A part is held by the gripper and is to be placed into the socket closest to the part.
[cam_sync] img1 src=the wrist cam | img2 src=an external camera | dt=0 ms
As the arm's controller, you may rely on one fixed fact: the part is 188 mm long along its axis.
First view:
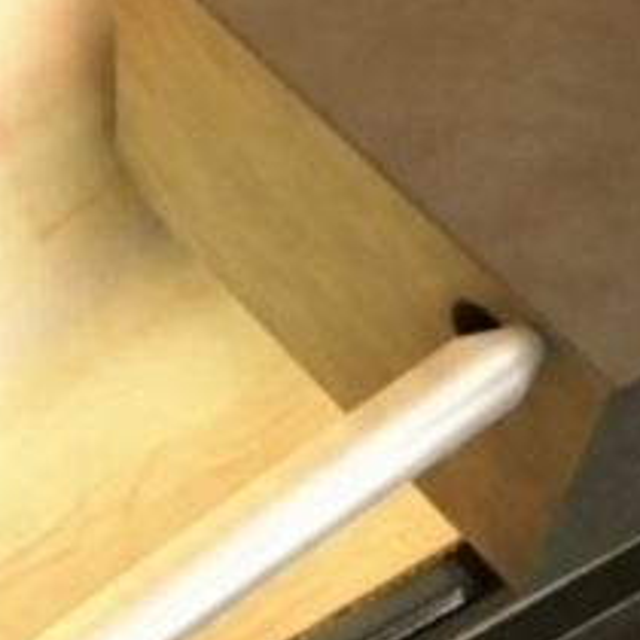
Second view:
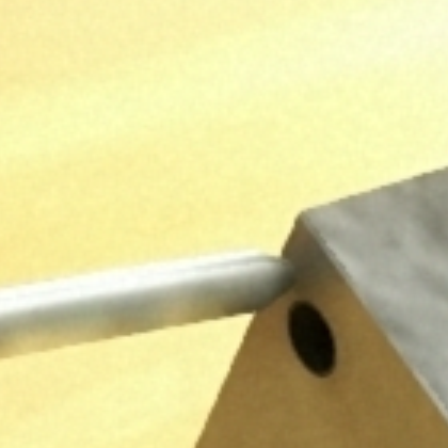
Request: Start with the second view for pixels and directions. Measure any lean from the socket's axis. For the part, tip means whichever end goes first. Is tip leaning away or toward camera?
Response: away
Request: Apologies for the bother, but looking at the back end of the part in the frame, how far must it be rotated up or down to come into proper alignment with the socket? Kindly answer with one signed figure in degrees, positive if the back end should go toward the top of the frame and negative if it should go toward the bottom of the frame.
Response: -8°
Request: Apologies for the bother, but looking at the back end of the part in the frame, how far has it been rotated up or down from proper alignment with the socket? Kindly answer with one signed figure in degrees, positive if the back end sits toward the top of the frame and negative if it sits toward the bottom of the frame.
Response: +8°
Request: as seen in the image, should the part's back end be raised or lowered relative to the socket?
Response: it should be lowered.
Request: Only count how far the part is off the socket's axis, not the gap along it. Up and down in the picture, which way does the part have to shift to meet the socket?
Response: Down
